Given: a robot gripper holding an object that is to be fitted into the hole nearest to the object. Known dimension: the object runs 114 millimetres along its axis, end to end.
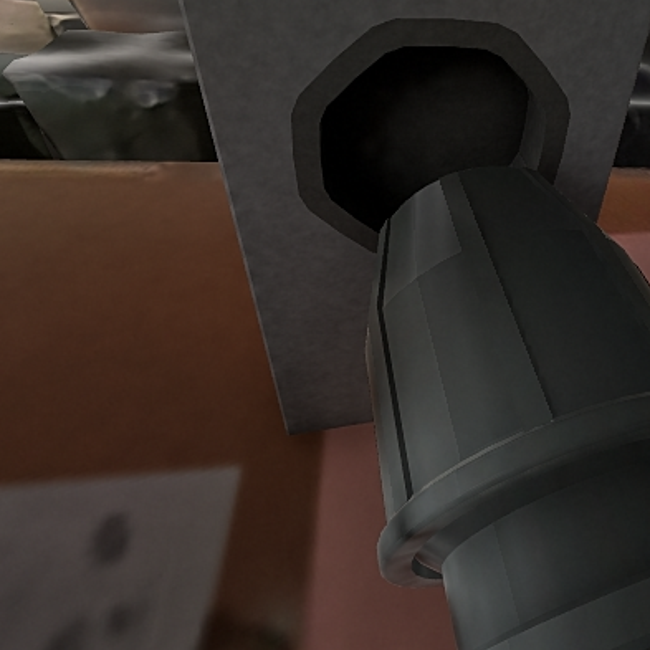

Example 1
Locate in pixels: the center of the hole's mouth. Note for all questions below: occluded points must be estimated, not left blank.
(436, 154)

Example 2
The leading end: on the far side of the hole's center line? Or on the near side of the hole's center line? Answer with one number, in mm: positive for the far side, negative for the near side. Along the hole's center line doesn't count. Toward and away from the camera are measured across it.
12.7

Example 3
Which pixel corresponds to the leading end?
(471, 233)

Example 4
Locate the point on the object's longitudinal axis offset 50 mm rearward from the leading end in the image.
(590, 551)

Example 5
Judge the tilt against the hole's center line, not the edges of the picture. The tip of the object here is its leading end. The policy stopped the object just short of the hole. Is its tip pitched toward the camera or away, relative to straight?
Its tip is pitched toward the camera.

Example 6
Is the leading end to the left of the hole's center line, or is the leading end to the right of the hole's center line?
right

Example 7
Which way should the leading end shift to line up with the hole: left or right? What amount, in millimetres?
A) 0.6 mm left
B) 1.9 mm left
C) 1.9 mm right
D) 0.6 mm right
B

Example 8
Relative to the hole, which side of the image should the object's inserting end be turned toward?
Right

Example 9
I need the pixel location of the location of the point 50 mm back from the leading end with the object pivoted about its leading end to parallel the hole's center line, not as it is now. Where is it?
(570, 542)

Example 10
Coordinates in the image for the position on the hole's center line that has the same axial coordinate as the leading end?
(445, 183)

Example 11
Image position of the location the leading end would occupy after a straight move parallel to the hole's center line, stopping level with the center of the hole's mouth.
(461, 202)

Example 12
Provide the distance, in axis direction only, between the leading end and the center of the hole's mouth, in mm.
9.5 mm
